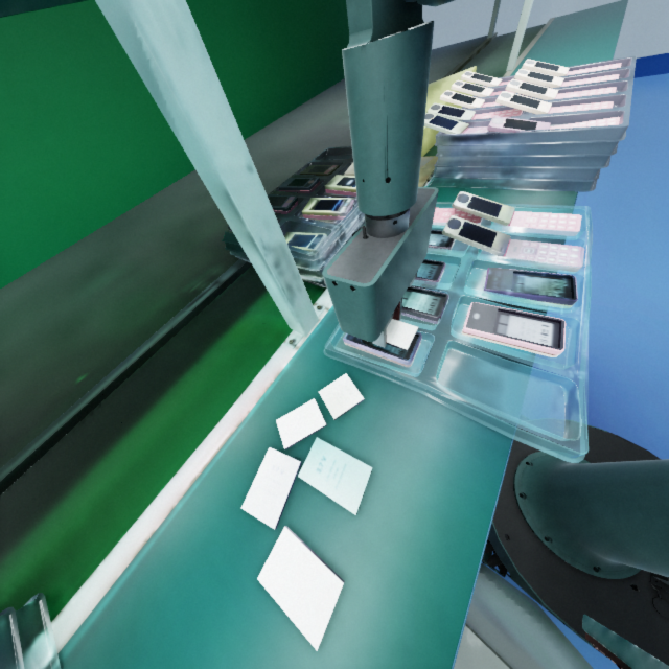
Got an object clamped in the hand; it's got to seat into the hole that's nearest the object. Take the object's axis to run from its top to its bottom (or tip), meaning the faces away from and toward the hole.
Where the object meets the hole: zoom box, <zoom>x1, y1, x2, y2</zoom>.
<zoom>330, 280, 450, 400</zoom>
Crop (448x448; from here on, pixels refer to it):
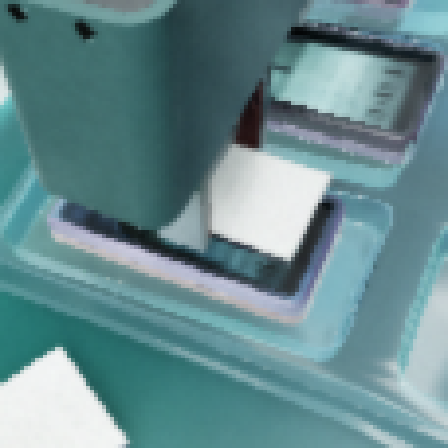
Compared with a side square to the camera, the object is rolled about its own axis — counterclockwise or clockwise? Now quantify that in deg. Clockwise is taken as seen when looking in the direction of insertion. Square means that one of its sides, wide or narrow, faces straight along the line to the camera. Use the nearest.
Clockwise, 23.4 degrees
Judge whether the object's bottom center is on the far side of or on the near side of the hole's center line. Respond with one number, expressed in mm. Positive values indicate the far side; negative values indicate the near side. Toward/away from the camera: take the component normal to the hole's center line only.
7
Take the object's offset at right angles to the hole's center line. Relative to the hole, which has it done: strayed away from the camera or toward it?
away
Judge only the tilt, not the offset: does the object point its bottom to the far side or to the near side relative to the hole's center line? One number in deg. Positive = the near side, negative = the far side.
1.4
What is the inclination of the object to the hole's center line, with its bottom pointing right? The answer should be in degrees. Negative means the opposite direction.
-1.7
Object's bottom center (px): (224, 193)
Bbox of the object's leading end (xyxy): [121, 129, 331, 267]
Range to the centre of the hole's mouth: 32.9 cm
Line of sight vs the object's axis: 35.7 degrees
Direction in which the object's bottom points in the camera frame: [0.20, 0.58, 0.79]
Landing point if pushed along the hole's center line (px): (224, 205)
